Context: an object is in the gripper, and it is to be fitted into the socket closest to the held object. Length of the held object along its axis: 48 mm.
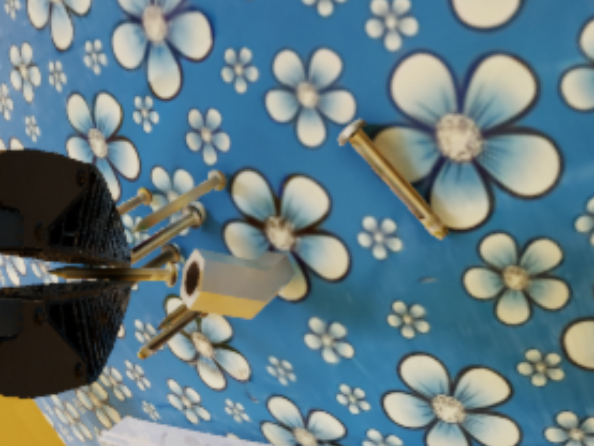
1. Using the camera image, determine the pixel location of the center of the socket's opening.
(191, 278)
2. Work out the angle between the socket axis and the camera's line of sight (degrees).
68°
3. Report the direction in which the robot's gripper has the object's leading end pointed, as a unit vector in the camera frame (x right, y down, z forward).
[0.83, 0.07, 0.55]
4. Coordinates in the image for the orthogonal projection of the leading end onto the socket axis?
(173, 275)
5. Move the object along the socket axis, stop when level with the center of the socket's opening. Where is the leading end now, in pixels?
(195, 278)
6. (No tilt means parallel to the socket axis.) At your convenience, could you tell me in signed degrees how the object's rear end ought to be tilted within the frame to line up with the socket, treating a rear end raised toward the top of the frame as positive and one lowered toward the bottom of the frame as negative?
+9°
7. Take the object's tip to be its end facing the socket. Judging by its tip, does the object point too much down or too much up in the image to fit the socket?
up
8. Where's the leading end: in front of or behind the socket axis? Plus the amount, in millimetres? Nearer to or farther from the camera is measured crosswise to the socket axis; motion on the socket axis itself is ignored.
In front, 3.1 mm
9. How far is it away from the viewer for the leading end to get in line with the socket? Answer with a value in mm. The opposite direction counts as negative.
3.1
